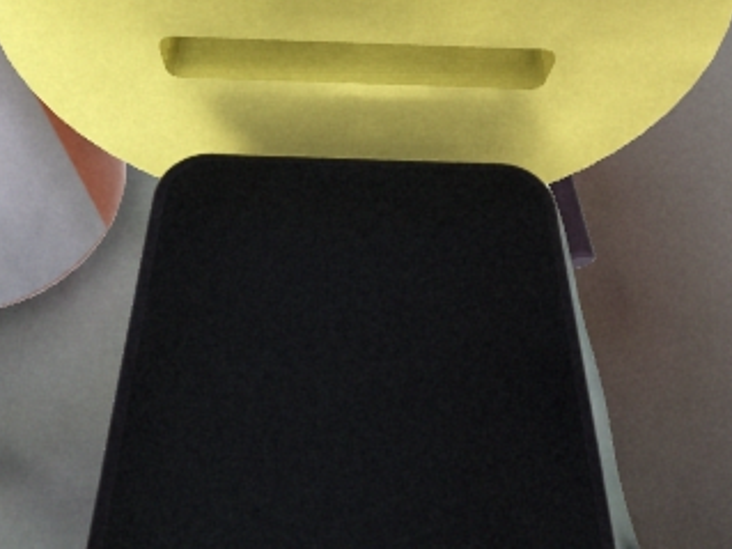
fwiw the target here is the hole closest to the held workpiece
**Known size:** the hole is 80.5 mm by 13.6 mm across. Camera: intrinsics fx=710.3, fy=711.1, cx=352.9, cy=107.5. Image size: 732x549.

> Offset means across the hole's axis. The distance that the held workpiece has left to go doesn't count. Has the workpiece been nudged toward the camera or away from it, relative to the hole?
Away from it
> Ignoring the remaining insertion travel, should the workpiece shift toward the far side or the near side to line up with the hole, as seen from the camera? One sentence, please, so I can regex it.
It should shift toward the near side.
